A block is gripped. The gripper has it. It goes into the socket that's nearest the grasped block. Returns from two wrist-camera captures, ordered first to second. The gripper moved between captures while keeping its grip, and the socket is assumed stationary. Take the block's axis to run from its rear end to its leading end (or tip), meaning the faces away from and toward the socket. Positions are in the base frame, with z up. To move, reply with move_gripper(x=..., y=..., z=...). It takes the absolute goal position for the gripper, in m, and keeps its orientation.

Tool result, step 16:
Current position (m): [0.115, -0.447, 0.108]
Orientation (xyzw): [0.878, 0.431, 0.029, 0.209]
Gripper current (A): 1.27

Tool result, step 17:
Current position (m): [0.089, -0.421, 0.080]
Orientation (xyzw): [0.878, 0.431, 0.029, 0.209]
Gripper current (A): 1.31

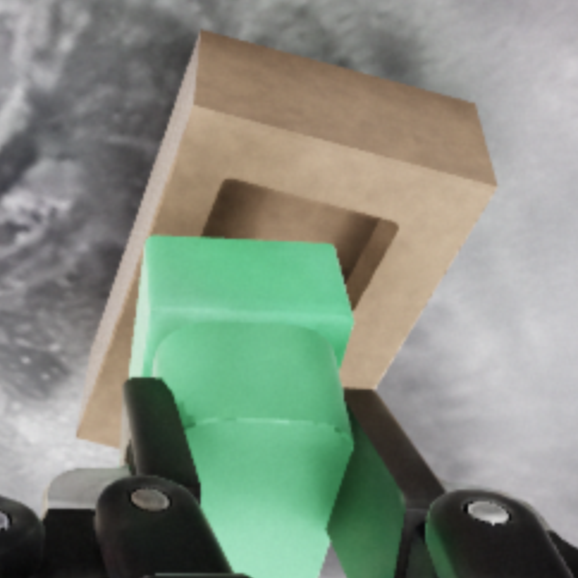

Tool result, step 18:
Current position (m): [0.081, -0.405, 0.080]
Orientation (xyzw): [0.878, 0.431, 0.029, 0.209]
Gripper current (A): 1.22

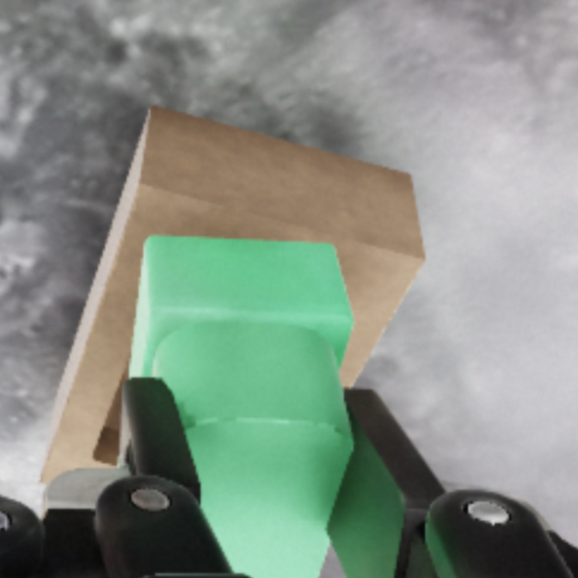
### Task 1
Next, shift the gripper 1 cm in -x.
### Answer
move_gripper(x=0.071, y=-0.405, z=0.080)
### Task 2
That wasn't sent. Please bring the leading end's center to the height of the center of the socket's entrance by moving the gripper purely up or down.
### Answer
move_gripper(x=0.081, y=-0.405, z=0.065)
